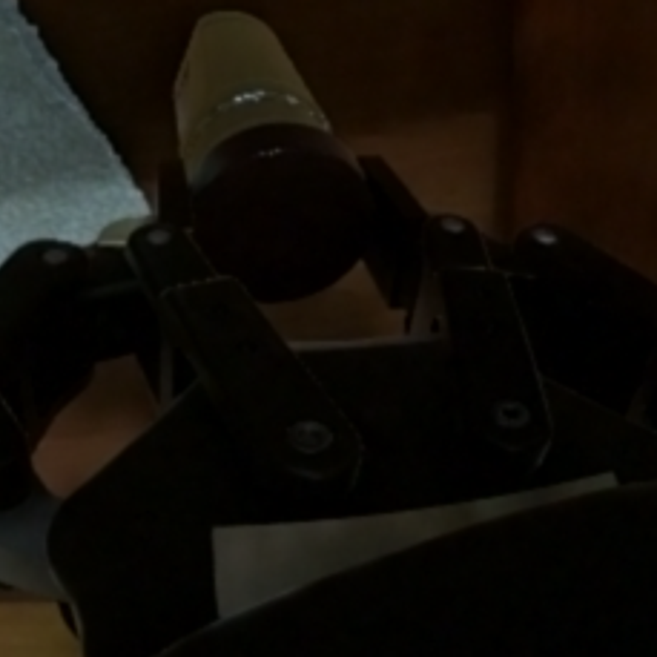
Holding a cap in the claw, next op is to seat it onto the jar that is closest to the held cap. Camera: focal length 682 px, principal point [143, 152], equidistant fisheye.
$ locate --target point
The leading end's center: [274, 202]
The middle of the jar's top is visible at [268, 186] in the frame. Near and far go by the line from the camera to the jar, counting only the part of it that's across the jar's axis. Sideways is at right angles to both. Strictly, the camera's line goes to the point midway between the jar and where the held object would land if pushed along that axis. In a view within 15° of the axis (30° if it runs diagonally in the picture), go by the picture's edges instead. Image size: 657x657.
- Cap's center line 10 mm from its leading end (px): [281, 228]
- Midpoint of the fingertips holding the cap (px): [269, 190]
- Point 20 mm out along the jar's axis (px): [283, 230]
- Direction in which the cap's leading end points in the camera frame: [0.00, -0.51, 0.86]
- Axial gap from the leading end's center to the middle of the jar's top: 9.4 mm
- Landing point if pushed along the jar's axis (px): [267, 183]
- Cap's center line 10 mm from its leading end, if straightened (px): [282, 226]
